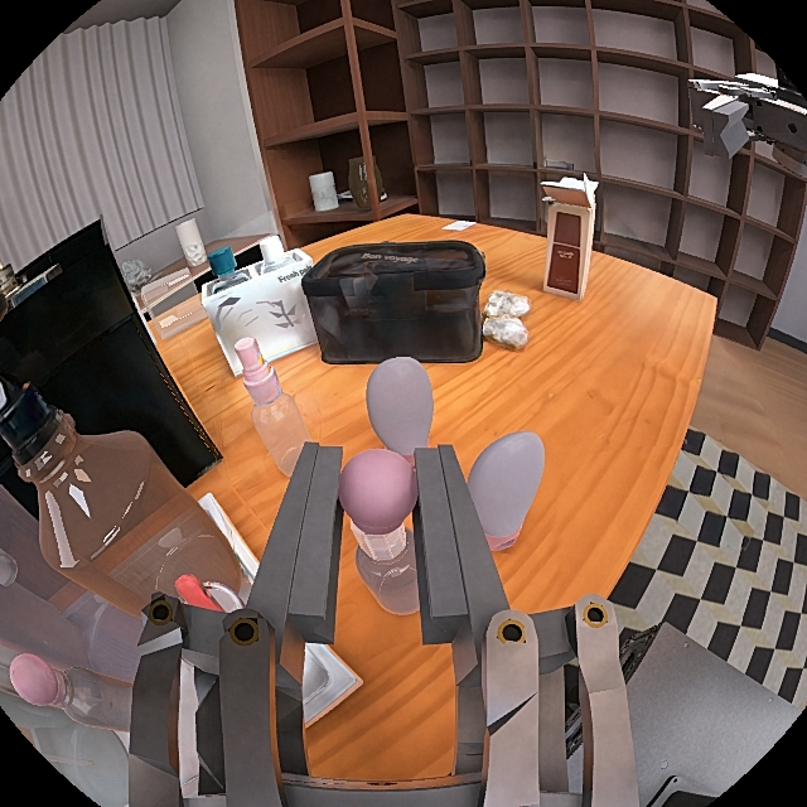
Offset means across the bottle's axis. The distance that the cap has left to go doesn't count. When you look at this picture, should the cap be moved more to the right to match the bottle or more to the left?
left
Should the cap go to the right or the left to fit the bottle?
It should go to the left.
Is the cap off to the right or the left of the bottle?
It's off to the right.
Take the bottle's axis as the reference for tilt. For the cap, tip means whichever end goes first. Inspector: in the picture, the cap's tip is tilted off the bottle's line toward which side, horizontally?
Left
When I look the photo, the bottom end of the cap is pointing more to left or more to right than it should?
left
